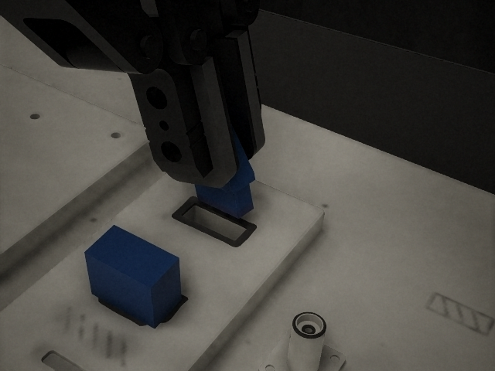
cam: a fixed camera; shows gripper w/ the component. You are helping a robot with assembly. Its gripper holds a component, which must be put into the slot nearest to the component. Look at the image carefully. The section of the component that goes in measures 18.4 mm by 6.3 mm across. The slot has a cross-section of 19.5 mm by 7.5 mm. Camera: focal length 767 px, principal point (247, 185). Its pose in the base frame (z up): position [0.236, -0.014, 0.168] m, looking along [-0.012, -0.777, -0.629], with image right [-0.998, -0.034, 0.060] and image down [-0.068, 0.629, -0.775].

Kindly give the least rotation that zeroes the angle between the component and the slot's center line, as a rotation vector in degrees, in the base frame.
[-6, -13, 0]
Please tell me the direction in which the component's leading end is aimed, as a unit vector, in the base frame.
[-0.22, 0.10, -0.97]
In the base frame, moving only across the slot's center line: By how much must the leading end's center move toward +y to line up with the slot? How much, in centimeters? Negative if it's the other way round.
0.48
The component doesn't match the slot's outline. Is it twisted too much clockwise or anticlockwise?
clockwise
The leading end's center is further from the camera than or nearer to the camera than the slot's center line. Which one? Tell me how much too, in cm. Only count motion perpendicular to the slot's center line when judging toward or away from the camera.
Further, 0.47 cm
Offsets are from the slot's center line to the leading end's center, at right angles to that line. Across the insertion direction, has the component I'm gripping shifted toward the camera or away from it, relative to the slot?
It has shifted away from the camera.
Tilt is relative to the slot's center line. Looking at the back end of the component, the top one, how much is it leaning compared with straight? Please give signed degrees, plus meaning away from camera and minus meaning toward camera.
+7°
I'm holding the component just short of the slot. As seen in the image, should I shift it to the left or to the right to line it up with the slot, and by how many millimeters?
To the left, 3.0 mm
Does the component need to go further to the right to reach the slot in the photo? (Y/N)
N
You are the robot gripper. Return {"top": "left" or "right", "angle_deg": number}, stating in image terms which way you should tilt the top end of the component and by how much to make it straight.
{"top": "right", "angle_deg": 12}
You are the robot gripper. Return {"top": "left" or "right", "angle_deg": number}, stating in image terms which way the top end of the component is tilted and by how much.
{"top": "left", "angle_deg": 12}
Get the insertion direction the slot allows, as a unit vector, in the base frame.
[0.00, 0.00, -1.00]
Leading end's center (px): (225, 203)
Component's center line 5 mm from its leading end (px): (222, 190)
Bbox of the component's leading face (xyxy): [197, 189, 254, 218]
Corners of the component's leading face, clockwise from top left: (197, 199), (212, 189), (254, 208), (238, 218)
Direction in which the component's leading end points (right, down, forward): [0.16, 0.83, 0.53]
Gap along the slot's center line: 0.30 cm
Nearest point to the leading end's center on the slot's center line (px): (214, 213)
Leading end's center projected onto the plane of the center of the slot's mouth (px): (224, 211)
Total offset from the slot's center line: 0.56 cm
